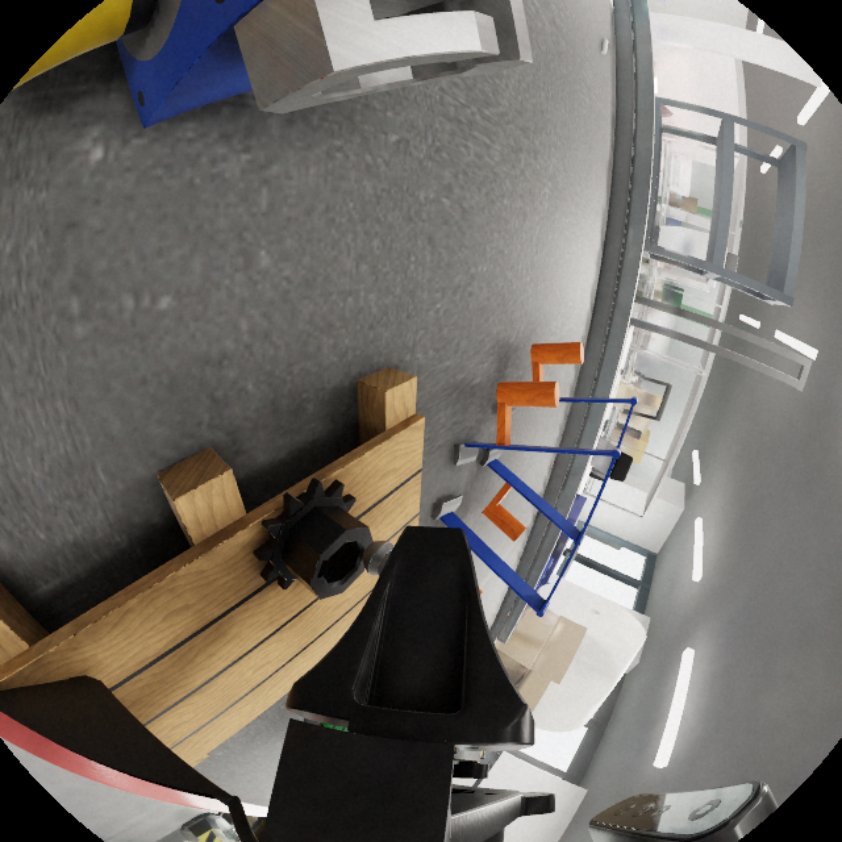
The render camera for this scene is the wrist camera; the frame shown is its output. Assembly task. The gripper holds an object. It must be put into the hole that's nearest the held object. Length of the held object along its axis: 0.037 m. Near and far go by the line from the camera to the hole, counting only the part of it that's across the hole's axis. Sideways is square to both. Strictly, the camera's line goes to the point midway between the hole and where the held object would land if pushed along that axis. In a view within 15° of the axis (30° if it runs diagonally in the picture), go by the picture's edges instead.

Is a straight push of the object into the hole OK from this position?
No. Move the object 11.9 mm toward the bottom of the picture and 2.2 mm nearer to the camera. Then slide it straight in.

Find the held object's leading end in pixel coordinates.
(370, 552)

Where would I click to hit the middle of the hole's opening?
(341, 564)

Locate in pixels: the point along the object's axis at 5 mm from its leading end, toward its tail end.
(379, 557)

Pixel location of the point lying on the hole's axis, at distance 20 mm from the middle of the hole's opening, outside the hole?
(376, 591)

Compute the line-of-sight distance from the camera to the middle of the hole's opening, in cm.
15.8 cm

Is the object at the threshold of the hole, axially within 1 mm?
no

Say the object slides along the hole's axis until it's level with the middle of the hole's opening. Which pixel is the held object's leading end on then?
(360, 544)

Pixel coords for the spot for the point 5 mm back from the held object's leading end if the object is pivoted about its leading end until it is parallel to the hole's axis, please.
(379, 558)
